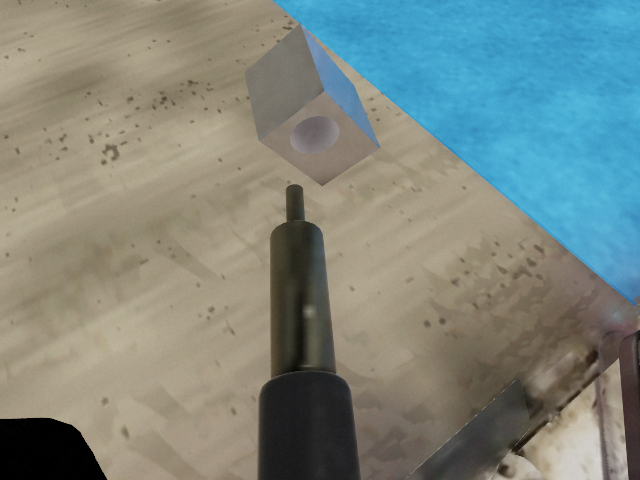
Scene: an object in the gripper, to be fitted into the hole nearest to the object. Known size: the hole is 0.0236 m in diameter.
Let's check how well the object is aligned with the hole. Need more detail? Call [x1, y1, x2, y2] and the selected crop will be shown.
[160, 70, 490, 400]
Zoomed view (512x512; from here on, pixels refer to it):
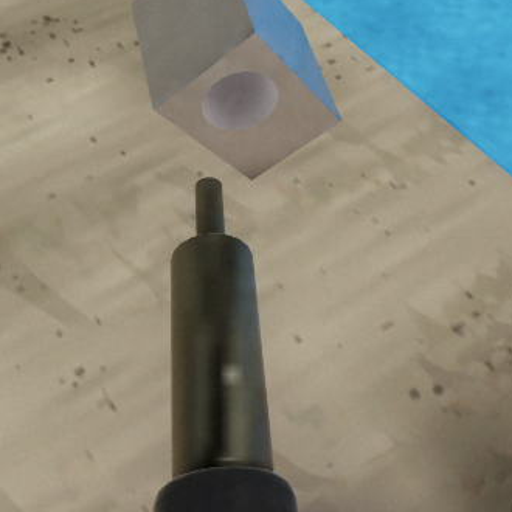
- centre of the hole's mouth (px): [240, 102]
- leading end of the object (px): [208, 186]
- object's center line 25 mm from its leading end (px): [212, 255]
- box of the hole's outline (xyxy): [202, 71, 278, 130]
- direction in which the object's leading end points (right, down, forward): [-0.07, -0.81, 0.59]
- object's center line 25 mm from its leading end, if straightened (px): [226, 257]
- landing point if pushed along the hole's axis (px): [192, 123]
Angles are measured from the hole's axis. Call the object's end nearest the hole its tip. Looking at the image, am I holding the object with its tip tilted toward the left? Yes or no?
No
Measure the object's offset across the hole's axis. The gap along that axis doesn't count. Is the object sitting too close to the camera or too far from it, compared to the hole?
Too far
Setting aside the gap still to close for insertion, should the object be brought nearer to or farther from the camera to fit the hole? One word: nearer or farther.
nearer
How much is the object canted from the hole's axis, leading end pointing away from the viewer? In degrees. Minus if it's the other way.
5
